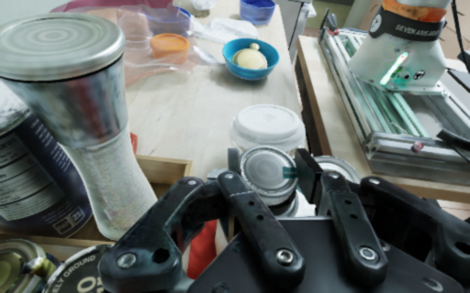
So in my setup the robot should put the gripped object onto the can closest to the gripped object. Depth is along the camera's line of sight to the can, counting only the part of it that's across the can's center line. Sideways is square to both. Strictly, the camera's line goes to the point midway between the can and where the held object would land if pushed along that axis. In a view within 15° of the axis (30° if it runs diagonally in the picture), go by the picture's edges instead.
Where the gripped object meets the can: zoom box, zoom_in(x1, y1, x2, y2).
zoom_in(210, 120, 320, 230)
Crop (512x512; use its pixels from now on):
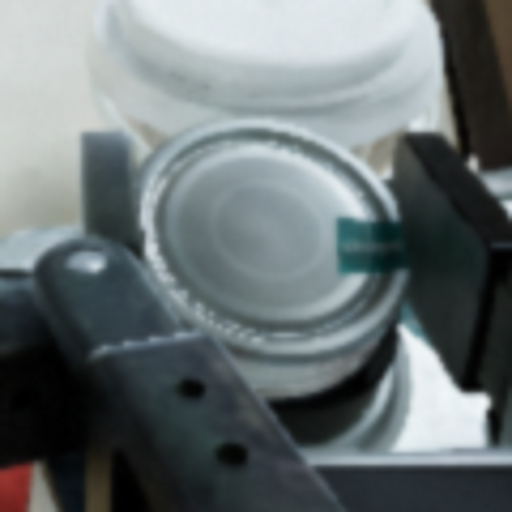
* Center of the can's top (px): [280, 300]
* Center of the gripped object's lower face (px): [251, 274]
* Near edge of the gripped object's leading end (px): [205, 390]
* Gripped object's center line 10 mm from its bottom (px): [264, 239]
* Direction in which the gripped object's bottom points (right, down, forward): [-0.10, 0.63, 0.77]
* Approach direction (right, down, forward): [-0.12, 0.68, 0.73]
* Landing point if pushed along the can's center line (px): [247, 285]
